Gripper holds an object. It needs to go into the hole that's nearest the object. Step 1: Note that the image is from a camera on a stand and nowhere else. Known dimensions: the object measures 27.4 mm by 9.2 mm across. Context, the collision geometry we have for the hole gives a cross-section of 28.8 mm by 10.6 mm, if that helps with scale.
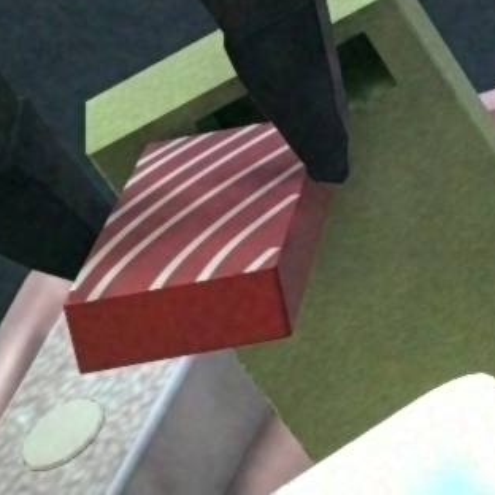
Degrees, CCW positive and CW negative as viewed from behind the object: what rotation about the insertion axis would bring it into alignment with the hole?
17°
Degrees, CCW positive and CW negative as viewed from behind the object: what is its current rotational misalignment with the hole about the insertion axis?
-17°
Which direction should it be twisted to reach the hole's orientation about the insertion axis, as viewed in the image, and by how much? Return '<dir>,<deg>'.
counterclockwise,17
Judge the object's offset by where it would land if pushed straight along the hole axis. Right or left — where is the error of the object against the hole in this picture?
Left
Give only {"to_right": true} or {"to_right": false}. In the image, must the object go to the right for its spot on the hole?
{"to_right": true}
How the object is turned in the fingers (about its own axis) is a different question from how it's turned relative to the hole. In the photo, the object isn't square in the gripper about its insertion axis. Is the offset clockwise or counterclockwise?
Clockwise
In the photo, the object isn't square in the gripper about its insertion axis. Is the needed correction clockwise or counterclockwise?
Counterclockwise
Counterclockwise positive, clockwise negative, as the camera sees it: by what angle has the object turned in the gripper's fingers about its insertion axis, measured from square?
-18°
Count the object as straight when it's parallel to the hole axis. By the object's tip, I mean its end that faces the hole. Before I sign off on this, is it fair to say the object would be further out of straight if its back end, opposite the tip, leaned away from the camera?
No
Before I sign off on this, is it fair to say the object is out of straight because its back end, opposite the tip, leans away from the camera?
No
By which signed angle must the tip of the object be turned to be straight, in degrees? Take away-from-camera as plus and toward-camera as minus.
-16°
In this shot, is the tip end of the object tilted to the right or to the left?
It's tilted to the right.
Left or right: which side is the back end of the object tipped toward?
Left
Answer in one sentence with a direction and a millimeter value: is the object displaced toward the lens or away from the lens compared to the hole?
It is displaced 6.0 mm away from the lens.
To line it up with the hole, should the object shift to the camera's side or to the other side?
the camera's side
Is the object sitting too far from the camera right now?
Yes
